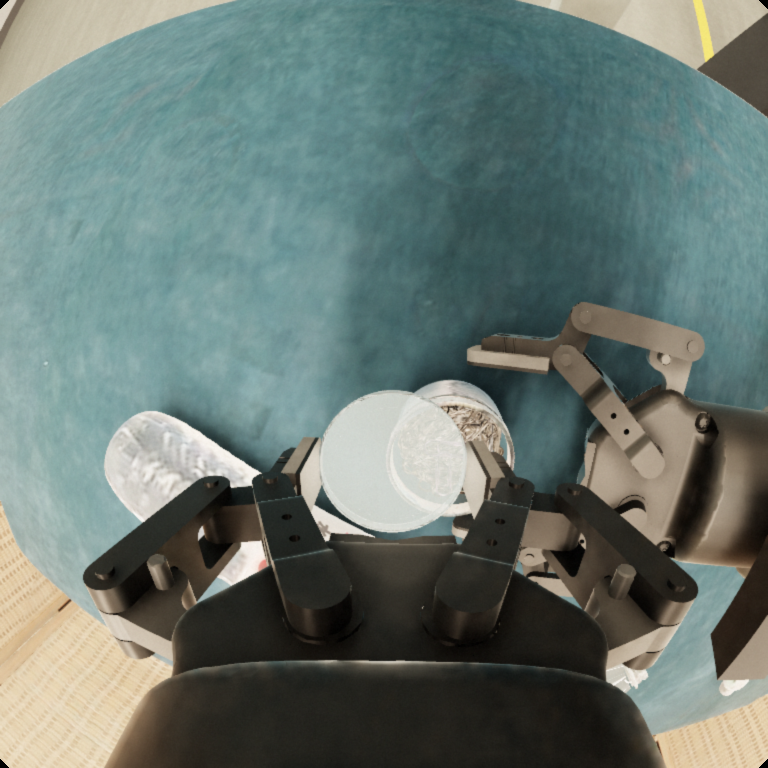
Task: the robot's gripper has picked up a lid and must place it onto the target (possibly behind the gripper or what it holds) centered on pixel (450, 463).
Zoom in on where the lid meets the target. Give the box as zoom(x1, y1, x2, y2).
zoom(280, 300, 620, 640)
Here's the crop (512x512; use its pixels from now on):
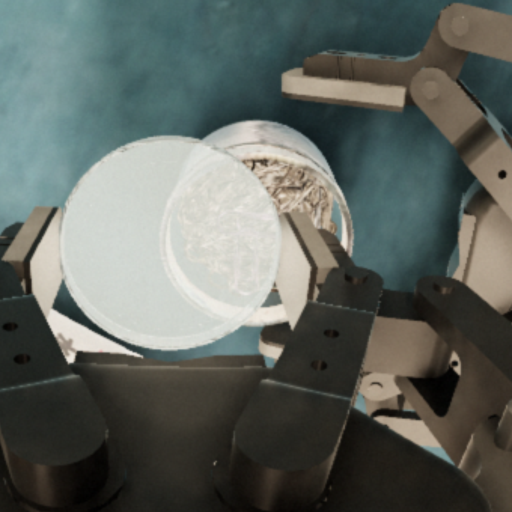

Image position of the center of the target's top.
(256, 246)

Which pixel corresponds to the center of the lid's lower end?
(169, 243)

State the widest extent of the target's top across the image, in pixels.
193 px

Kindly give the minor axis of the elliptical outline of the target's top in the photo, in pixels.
174 px

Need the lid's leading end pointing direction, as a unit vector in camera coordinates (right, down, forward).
[0.02, -0.12, 0.99]

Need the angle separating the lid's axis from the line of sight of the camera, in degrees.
18.7°

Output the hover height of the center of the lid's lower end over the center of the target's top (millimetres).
6.6 mm

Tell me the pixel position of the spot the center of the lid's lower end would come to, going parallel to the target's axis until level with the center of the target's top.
(172, 233)

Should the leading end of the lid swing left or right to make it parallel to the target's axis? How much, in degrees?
Right, 6.7°

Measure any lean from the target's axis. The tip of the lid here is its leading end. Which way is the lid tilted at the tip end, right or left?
Left

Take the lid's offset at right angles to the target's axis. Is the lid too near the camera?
Yes

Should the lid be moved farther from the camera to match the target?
Yes

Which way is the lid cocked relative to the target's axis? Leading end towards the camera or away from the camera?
Away

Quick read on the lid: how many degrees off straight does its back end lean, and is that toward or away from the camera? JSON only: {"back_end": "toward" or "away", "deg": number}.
{"back_end": "toward", "deg": 8.3}

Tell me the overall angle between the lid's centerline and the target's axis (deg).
10.6°
